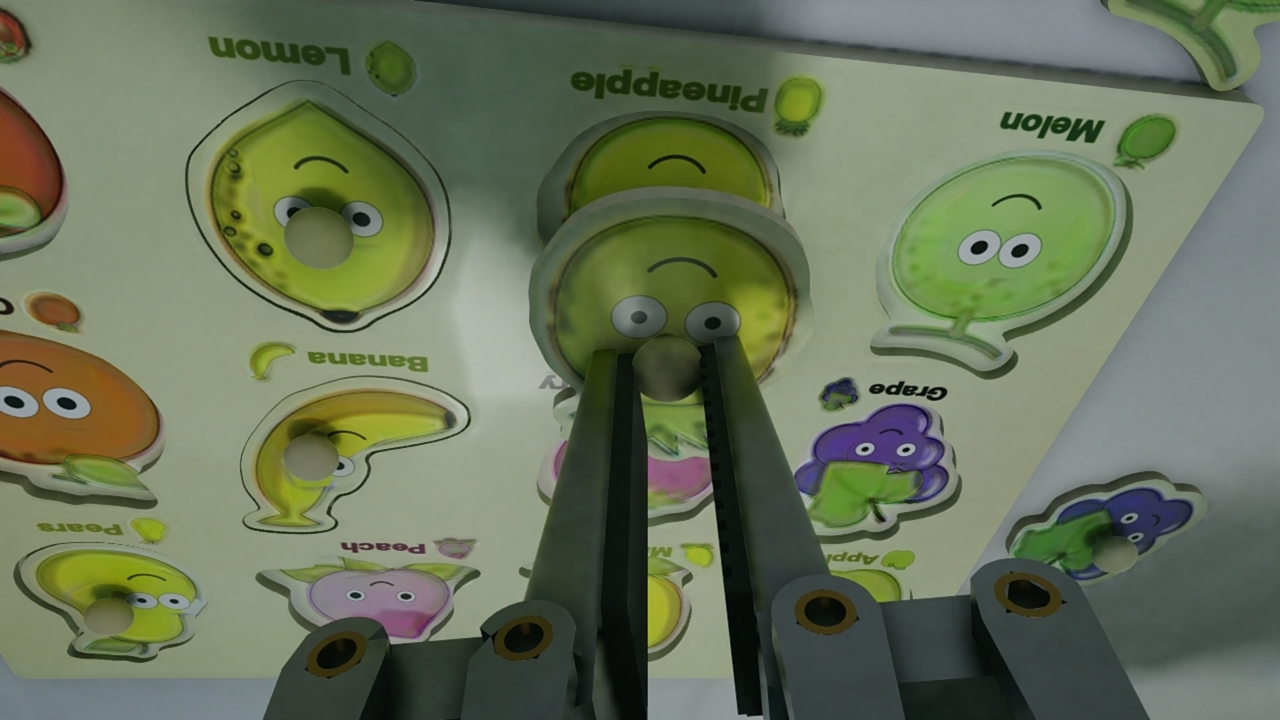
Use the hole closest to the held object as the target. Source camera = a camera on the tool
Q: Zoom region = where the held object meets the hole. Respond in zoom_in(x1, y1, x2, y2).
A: zoom_in(400, 0, 940, 540)
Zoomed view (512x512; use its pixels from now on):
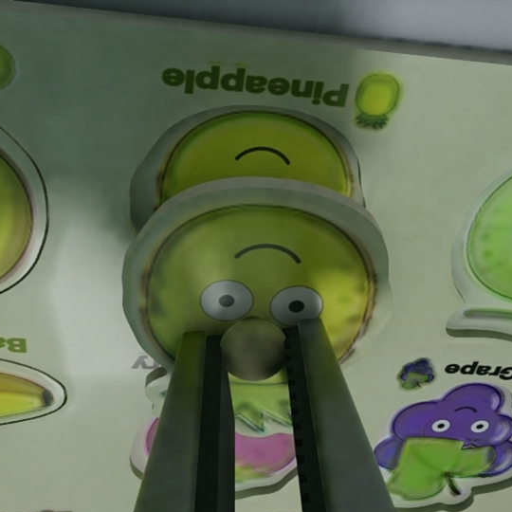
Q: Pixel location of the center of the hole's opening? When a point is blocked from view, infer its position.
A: (243, 241)
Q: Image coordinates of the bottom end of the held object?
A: (254, 319)
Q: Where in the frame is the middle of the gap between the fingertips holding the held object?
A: (258, 381)
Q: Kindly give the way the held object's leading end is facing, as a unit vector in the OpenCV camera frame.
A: [-0.01, -0.68, 0.73]
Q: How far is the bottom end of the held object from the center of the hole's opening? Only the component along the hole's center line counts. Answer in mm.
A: 30 mm
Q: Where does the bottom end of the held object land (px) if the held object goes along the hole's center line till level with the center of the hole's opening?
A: (243, 232)
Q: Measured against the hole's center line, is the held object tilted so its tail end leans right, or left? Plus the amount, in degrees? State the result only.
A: 3° left
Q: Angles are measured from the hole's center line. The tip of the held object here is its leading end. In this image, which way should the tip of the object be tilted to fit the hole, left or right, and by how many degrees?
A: Left, 3 degrees
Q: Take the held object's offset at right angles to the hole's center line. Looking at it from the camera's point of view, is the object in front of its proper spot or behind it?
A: front
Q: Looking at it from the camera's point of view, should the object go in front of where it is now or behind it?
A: behind
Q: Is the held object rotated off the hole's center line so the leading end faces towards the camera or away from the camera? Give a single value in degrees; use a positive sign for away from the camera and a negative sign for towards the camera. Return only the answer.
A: -1
